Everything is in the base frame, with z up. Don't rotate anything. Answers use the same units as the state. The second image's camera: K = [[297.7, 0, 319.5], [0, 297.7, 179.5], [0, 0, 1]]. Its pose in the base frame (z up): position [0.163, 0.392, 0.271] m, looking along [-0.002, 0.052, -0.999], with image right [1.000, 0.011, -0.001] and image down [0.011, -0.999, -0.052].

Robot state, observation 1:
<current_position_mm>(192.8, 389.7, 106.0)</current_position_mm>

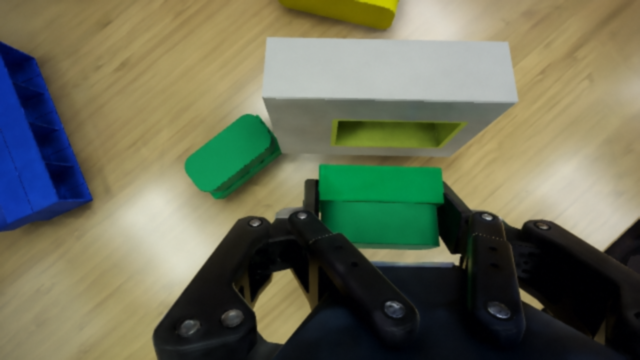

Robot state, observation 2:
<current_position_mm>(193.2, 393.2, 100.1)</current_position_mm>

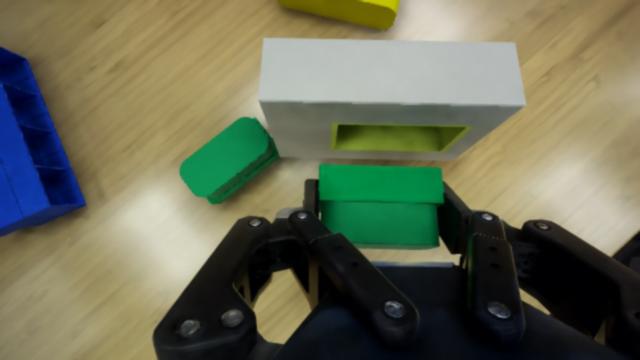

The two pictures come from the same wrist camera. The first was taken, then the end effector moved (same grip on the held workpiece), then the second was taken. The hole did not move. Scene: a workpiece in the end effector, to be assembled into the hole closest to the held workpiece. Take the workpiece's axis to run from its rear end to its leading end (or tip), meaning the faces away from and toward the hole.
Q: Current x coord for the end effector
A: 193.2
